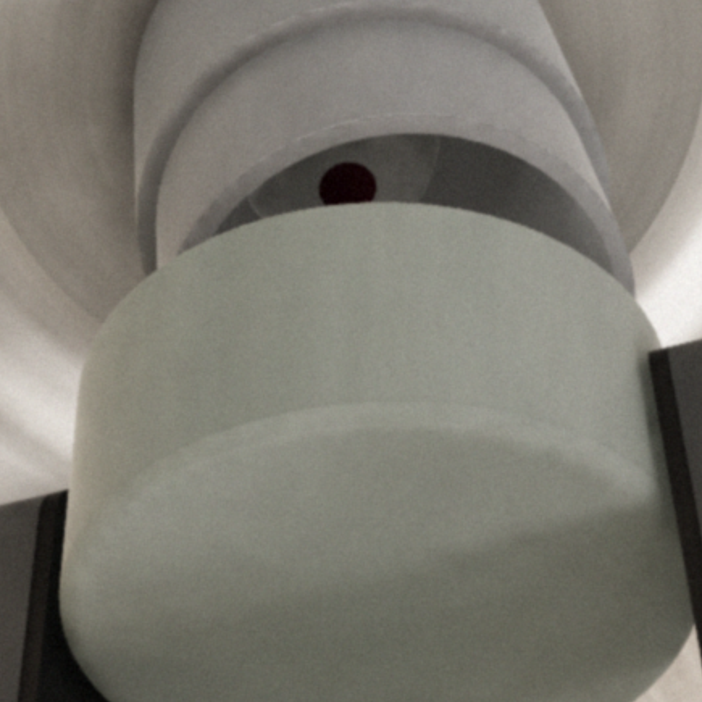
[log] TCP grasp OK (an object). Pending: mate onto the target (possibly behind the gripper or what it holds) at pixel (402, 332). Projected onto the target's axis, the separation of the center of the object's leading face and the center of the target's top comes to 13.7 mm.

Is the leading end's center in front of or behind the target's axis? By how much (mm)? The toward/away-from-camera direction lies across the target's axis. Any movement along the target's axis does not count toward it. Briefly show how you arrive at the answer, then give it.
Leading end at (377, 416), target at (402, 332)
Gap along the axis ≈ 13.7 mm
Pushed straight on, it lands at (360, 333)
Its miss has a component of 7.3 px toward the viewer
Scale that way ≈ 8.97 px/mm
Offset = 7.3 / 8.97 = 0.8 mm
Final answer: 0.8 mm in front

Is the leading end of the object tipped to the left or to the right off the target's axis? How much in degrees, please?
7° right

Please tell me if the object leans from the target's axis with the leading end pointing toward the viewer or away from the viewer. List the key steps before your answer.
If it were straight, the object would be seen about 35° from end-on
It's seen about 49° from end-on
Its back end leans 49 - 35 = 14° away from the viewer, so its leading end points toward the viewer
Final answer: Toward

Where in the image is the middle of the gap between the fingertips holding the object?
(387, 516)

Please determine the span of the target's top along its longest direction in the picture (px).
479

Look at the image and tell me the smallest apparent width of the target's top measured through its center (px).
397

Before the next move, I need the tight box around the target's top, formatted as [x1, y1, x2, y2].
[159, 114, 636, 522]

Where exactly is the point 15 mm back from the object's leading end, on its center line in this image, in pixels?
(382, 554)

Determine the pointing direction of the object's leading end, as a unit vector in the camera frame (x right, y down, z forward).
[-0.07, -0.76, 0.64]

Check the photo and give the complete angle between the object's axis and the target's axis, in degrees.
15
